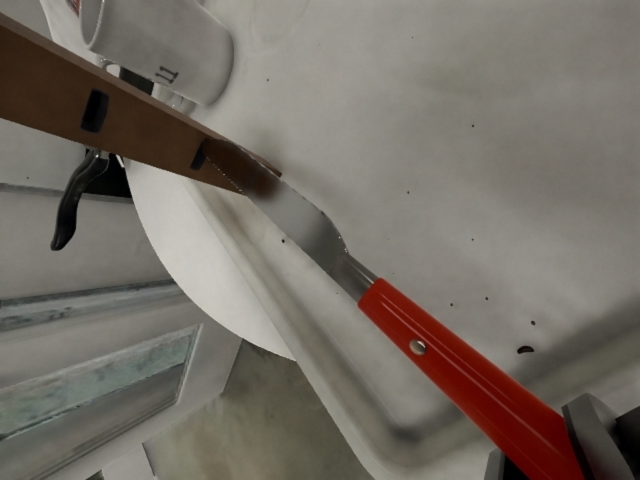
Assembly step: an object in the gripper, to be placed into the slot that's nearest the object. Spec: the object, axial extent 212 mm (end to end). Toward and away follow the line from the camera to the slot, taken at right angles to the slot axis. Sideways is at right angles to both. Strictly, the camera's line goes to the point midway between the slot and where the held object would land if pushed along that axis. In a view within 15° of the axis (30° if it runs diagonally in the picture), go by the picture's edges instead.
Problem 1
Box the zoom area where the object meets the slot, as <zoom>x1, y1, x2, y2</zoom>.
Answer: <zoom>160, 90, 270, 200</zoom>
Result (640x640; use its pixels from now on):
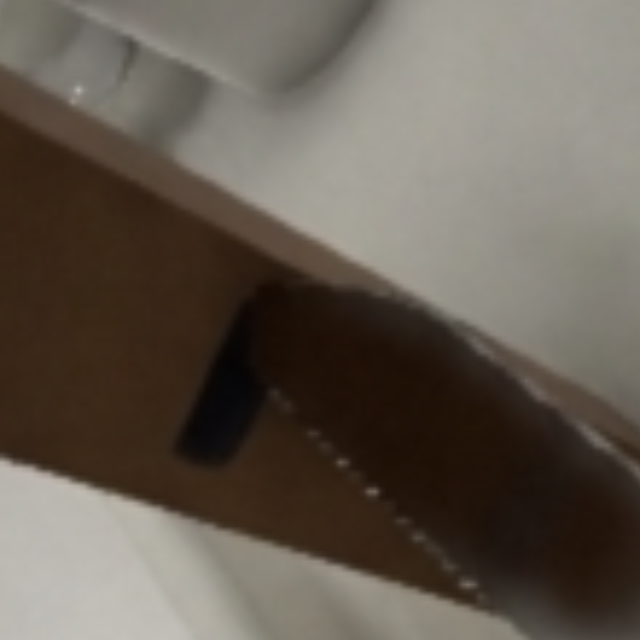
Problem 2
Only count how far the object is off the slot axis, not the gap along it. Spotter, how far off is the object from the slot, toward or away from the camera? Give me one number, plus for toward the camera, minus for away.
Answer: +5.8 mm
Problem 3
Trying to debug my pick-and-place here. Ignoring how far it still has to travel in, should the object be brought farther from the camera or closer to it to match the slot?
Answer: Farther
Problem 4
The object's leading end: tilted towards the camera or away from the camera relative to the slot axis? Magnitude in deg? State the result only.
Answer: towards, 0.6°
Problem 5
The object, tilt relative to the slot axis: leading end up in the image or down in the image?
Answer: down
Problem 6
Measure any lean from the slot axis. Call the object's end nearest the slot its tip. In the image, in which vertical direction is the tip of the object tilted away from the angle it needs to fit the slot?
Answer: Down
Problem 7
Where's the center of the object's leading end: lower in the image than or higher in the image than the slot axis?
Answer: higher
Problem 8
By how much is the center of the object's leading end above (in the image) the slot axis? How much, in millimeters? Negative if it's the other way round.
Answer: 8.2
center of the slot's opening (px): [236, 388]
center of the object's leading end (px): [258, 297]
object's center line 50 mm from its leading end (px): [534, 536]
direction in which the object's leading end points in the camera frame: [-0.69, -0.59, 0.42]
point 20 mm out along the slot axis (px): [324, 478]
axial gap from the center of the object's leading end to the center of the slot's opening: 1.1 mm
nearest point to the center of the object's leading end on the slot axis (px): [241, 392]
